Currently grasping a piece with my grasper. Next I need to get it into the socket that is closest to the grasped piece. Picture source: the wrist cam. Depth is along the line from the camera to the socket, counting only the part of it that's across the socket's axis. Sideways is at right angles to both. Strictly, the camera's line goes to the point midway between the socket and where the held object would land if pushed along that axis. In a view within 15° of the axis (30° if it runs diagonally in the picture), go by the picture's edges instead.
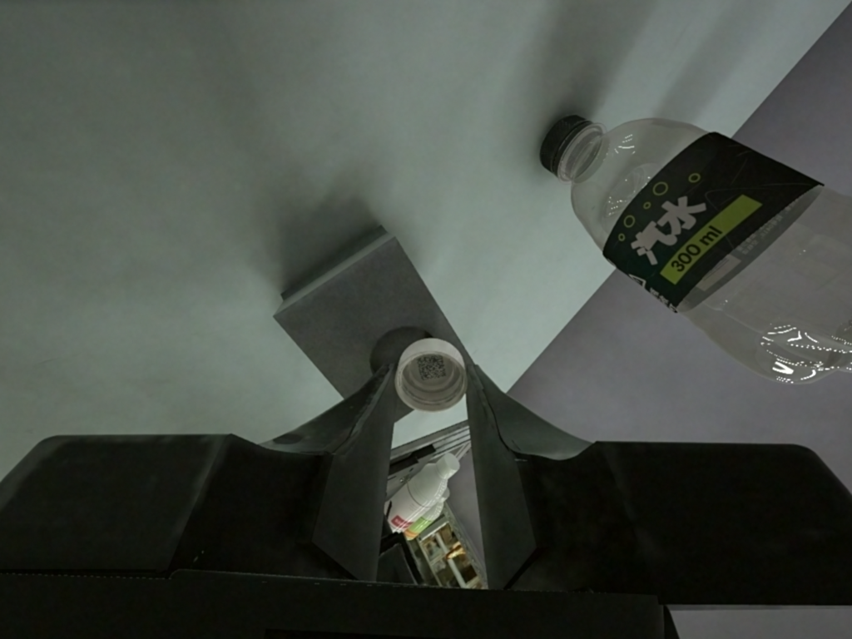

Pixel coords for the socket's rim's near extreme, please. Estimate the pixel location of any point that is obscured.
x=390, y=329
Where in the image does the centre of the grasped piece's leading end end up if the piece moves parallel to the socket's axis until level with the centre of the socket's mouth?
x=426, y=358
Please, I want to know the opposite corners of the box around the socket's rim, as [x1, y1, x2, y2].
[369, 325, 440, 391]
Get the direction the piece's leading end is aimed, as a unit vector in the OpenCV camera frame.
[0.03, -0.38, 0.93]
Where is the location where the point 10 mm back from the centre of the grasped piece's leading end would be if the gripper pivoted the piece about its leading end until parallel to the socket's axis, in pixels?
x=437, y=376
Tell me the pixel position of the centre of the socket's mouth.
x=405, y=359
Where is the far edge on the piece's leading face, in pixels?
x=443, y=391
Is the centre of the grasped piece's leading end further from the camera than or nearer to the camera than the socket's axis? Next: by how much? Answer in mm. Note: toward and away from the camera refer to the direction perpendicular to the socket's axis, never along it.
Further, 4.2 mm
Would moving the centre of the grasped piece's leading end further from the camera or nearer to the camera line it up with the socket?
Nearer
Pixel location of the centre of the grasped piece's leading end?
x=431, y=366
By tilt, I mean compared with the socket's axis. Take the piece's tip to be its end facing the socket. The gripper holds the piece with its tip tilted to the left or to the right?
The tip is tilted to the right.
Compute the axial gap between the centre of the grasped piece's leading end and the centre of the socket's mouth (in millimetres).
9.2 mm
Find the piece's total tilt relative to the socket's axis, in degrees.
15°
